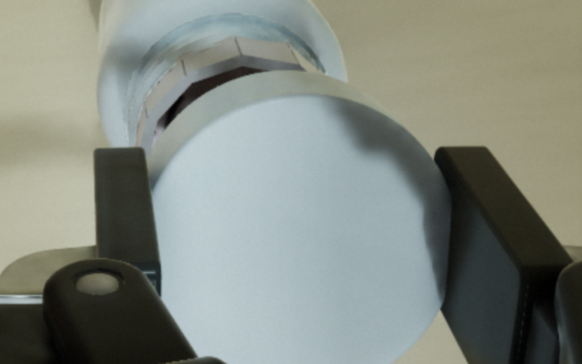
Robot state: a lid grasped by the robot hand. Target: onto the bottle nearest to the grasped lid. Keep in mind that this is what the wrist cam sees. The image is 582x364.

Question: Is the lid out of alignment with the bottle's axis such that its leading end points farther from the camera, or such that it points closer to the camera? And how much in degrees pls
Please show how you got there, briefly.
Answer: If it were straight, the lid would be seen about 25° from end-on
It's seen about 20° from end-on
Its back end leans 25 - 20 = 5° closer to the camera, so its leading end points farther from the camera
So: 5° farther
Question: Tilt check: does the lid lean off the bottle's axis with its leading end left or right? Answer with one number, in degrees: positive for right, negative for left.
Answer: -2
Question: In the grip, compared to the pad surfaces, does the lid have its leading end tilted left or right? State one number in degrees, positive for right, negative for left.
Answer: 0
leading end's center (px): (281, 213)
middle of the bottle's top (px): (247, 160)
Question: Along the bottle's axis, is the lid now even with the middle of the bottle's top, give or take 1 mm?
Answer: no
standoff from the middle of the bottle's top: 25.4 mm
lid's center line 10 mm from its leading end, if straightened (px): (291, 241)
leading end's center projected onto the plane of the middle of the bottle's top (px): (259, 153)
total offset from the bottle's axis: 2.5 mm
